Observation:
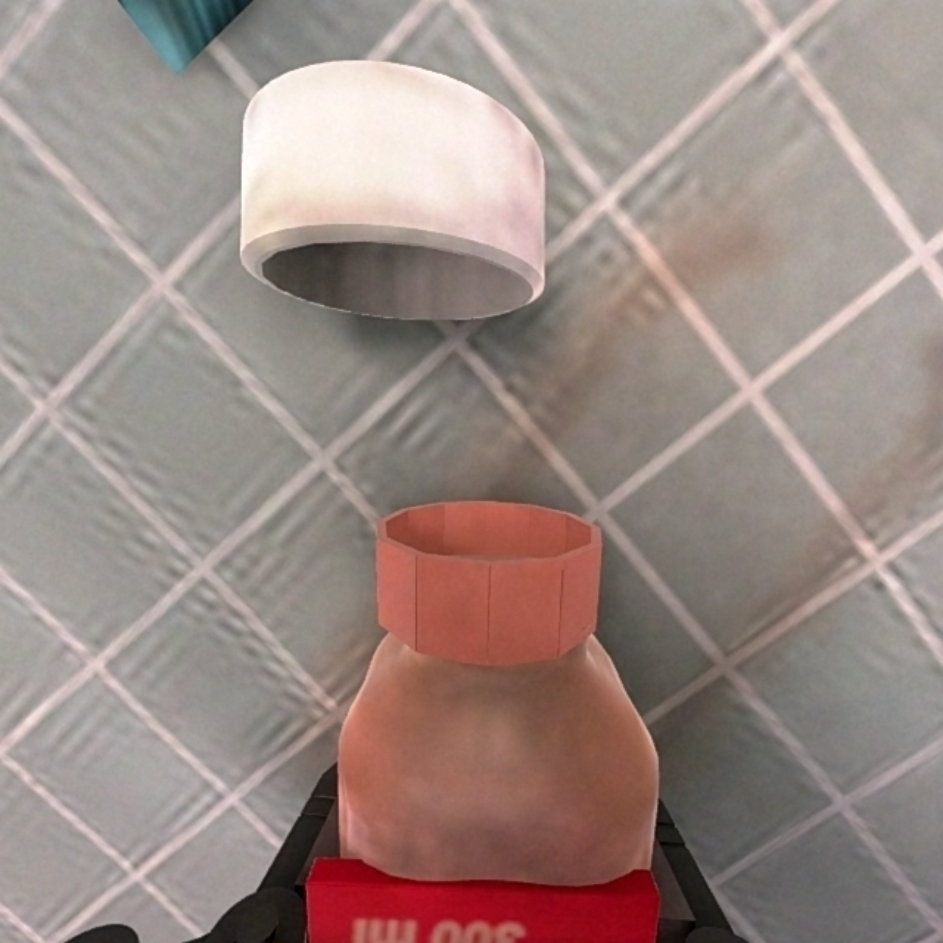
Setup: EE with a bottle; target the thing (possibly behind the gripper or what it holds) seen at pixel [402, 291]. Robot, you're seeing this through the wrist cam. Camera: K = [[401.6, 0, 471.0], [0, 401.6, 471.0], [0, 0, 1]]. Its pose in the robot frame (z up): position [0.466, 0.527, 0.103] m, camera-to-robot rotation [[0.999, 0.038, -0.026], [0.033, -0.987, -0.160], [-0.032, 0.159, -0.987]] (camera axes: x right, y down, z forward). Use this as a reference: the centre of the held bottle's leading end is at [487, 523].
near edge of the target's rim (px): [382, 240]
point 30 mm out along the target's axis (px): [401, 487]
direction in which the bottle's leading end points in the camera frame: [0.03, -0.99, -0.15]
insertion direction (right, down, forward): [0.03, -0.99, -0.16]
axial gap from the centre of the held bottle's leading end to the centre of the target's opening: 35 mm
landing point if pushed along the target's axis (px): [497, 293]
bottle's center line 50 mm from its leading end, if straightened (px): [477, 788]
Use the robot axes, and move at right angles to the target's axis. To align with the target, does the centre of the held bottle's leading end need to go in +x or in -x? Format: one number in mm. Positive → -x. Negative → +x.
+14
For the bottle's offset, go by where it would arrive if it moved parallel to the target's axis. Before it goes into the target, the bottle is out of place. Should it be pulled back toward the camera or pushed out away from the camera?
Pushed out
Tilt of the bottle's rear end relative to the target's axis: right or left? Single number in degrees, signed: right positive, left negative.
0
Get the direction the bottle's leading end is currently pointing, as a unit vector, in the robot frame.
[-0.01, 1.00, -0.01]
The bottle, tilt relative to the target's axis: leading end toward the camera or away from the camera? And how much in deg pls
away, 1 deg
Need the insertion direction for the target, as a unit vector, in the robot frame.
[0.00, 1.00, 0.00]
